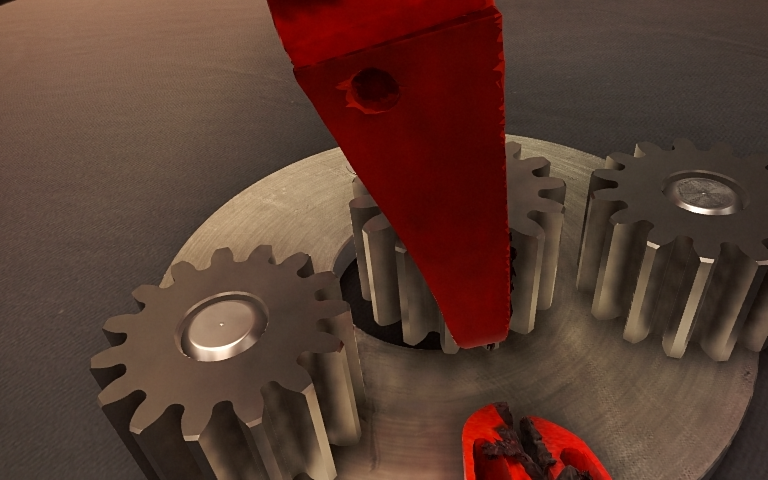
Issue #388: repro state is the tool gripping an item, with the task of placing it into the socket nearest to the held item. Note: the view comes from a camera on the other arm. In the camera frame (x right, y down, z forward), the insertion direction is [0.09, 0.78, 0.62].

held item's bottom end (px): (455, 280)
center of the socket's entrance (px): (434, 267)
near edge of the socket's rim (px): (435, 348)
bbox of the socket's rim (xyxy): [331, 206, 542, 348]
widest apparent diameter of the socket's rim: 211 px
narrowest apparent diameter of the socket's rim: 142 px
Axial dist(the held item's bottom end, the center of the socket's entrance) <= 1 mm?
no
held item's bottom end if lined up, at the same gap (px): (433, 254)
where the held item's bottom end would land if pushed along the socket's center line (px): (455, 294)
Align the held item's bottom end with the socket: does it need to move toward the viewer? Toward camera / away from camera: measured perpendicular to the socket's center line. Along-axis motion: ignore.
no
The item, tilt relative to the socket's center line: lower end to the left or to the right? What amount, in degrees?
left, 0.5°
